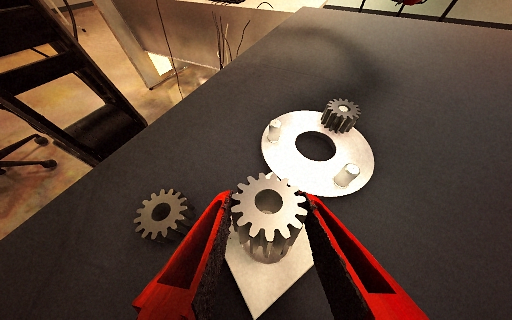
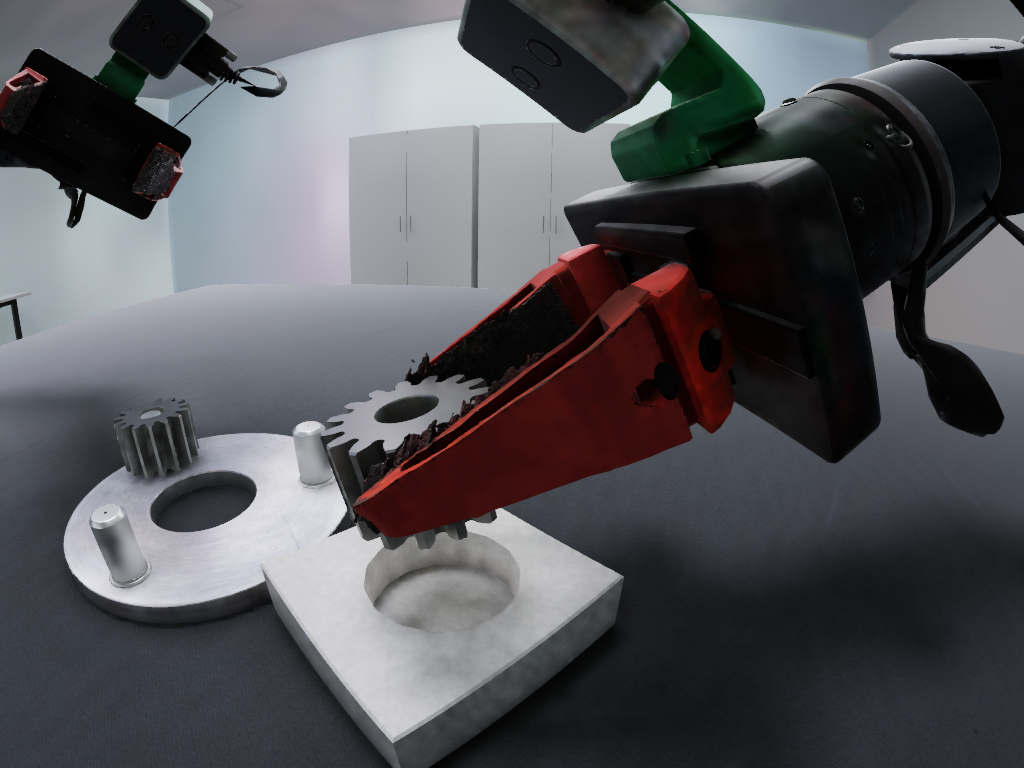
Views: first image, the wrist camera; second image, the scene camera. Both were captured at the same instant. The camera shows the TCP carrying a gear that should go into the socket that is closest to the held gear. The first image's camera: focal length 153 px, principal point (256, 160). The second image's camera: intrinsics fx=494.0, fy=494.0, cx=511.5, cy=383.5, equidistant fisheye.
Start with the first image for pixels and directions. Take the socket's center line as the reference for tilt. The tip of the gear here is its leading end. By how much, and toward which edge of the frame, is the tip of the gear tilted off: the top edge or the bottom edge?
12° toward the bottom edge
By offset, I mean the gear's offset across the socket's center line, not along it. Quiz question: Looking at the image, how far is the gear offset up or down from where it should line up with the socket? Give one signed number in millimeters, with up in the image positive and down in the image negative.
+1 mm
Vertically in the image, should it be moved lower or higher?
Lower
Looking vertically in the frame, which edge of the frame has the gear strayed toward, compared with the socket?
The top edge
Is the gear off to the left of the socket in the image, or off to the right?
It's off to the left.
